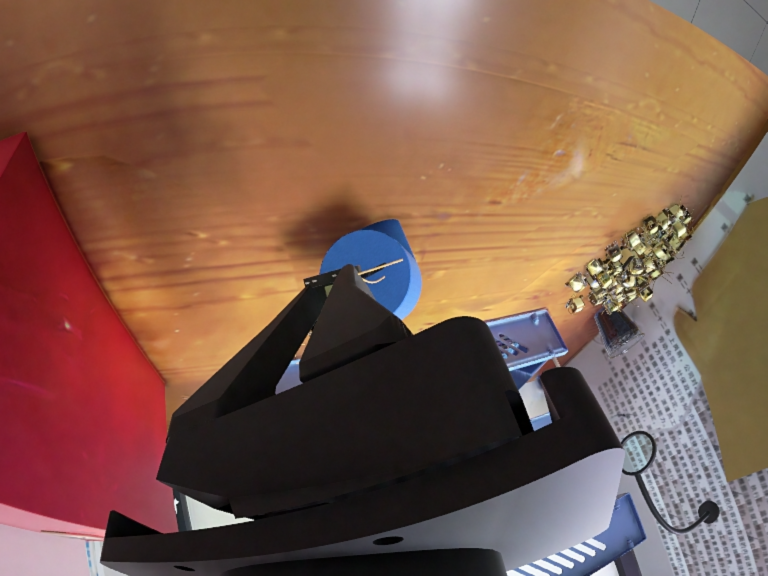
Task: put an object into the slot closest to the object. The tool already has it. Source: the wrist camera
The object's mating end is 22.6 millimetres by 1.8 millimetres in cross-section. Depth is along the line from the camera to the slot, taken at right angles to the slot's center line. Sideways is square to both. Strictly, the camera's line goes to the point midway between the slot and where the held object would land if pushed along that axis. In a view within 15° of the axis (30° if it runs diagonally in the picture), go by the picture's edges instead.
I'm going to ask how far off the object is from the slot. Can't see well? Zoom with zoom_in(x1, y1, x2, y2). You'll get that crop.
zoom_in(310, 230, 440, 360)
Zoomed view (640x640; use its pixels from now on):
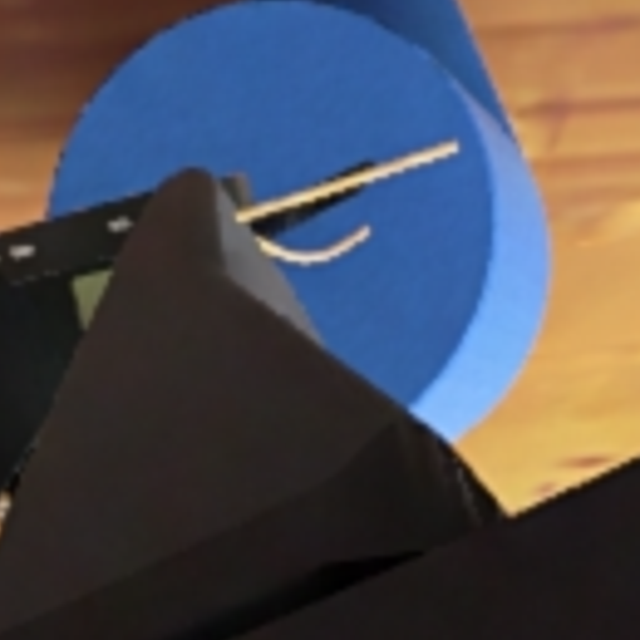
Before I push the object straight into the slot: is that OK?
Not yet. Tilt the object's back end 9° up in the image and 9° away from the camera, pivoting on its leading end. Turn it 12° counterclockwise, as seen from its back end. Move the object 3 mm up in the image and 9 mm away from the camera. Then push it straight in.
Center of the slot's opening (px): (261, 228)
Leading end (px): (256, 259)
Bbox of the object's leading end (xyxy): [149, 226, 366, 291]
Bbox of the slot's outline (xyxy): [166, 175, 355, 279]
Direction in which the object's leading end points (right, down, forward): [0.17, -0.09, 0.98]
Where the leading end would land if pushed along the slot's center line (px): (324, 285)
